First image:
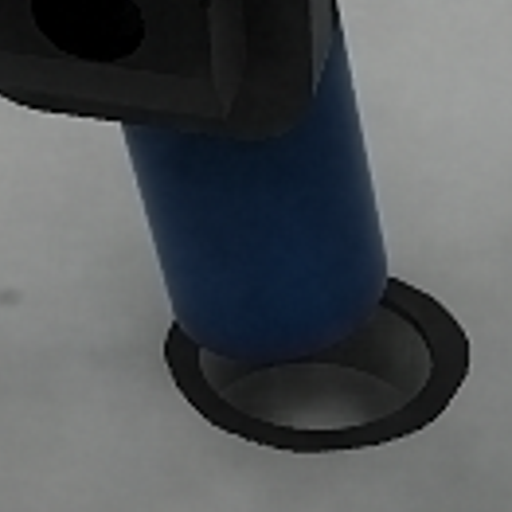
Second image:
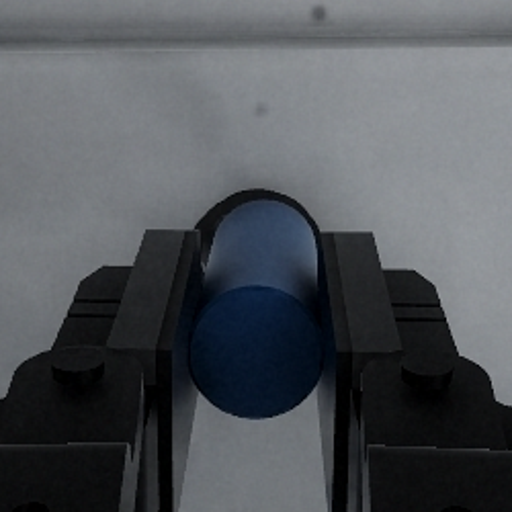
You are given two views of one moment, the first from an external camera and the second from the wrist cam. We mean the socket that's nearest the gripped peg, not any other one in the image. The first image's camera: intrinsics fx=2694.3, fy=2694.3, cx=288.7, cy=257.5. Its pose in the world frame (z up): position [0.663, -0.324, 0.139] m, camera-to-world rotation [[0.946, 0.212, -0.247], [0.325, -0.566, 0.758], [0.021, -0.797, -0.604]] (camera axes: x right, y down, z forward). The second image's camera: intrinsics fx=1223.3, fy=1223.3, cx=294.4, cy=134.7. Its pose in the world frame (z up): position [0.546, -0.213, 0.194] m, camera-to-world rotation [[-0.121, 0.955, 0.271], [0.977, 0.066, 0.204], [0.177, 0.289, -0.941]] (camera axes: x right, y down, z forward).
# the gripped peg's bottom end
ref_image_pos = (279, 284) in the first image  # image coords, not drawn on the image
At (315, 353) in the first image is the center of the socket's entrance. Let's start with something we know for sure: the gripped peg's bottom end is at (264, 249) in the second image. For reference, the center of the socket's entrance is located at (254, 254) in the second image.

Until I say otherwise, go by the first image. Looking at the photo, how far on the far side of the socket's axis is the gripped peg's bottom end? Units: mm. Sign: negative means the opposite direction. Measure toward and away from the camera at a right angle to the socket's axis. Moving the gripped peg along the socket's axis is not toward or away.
+1
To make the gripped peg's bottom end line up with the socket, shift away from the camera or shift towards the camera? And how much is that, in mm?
towards, 1 mm
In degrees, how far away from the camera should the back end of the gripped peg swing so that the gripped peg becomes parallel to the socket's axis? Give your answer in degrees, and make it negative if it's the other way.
+8
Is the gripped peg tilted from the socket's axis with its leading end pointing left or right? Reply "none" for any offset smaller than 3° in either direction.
right
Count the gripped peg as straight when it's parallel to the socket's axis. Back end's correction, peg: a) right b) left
a
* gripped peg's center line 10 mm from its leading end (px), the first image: (256, 185)
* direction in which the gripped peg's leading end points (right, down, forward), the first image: [0.16, 0.70, 0.70]
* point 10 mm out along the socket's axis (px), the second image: (264, 279)
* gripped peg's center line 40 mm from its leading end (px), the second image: (257, 328)
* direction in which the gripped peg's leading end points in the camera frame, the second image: [0.00, -0.15, 0.99]
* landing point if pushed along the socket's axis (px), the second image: (259, 237)
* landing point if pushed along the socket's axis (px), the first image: (278, 341)
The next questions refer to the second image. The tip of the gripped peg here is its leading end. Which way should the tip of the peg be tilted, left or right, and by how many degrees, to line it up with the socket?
Left, 6 degrees
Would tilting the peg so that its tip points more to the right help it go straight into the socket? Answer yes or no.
no
